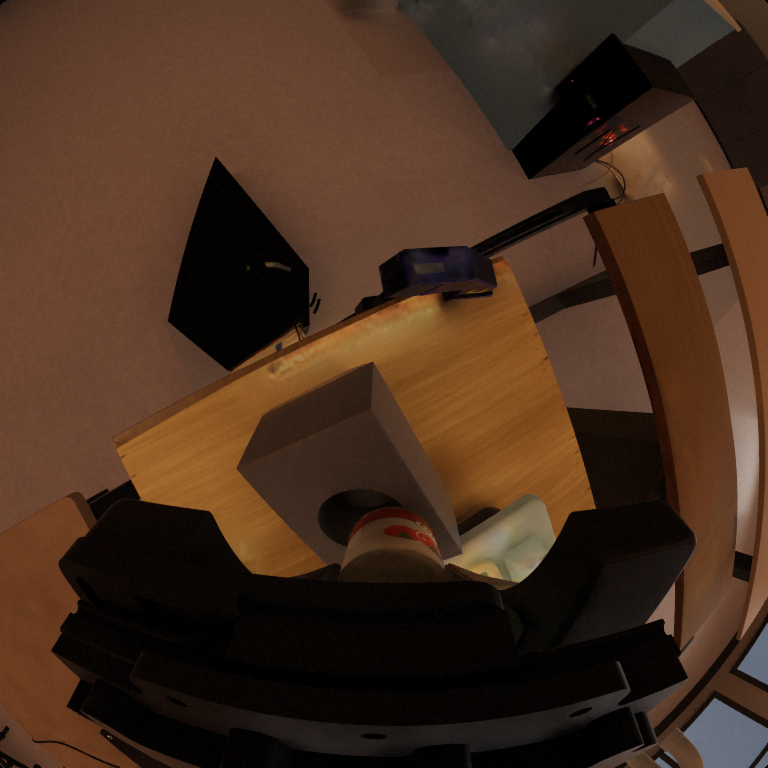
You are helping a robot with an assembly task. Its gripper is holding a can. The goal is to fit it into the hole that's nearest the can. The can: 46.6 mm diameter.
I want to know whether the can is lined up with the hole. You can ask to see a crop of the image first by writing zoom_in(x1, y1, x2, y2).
zoom_in(250, 400, 510, 660)
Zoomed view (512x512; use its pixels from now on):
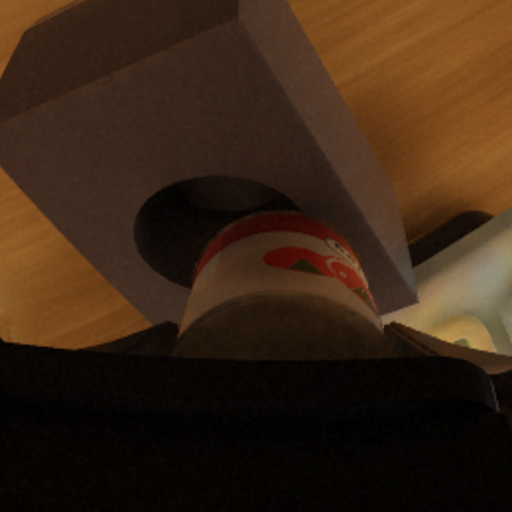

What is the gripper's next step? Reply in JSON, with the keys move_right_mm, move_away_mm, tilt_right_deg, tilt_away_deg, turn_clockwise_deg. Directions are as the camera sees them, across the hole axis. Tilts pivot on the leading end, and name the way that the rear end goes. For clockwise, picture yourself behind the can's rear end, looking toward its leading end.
{"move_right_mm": -15.5, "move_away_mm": -5.8, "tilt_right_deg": 2, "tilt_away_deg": 30, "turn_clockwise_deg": 0}
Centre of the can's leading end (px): (279, 293)
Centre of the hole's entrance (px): (221, 239)
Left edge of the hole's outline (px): (133, 236)
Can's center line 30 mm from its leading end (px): (280, 341)
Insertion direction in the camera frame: [-0.01, -0.44, 0.90]
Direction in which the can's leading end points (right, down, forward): [0.01, 0.06, 1.00]
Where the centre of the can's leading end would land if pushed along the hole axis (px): (278, 254)
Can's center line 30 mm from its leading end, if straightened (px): (282, 388)
